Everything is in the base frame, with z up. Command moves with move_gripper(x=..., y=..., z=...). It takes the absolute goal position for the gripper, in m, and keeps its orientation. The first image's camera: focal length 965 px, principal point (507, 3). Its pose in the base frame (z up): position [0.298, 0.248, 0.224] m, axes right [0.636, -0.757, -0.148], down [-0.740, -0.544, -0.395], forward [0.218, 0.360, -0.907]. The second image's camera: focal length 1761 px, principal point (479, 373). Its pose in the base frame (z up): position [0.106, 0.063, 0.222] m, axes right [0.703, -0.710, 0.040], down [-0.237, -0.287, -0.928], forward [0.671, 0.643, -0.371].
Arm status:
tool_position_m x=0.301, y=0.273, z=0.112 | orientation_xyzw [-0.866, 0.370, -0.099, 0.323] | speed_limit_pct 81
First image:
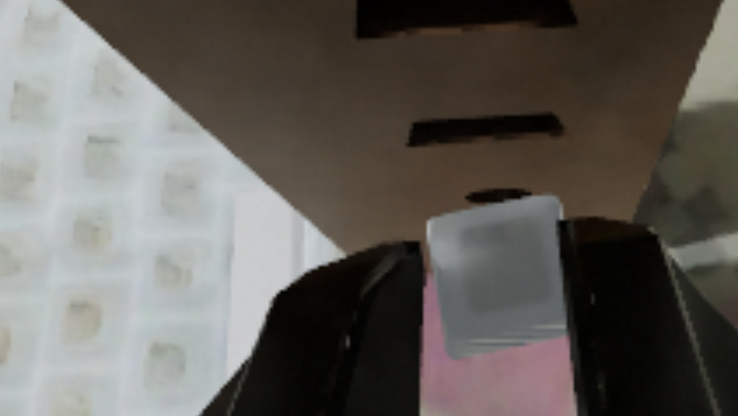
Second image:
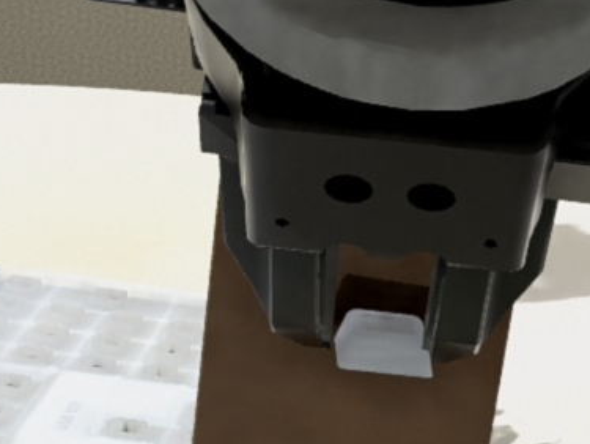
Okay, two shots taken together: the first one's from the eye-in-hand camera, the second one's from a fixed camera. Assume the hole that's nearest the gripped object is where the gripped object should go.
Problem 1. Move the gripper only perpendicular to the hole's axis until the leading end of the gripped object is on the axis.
move_gripper(x=0.301, y=0.273, z=0.113)
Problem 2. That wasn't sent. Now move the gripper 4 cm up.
move_gripper(x=0.301, y=0.273, z=0.152)
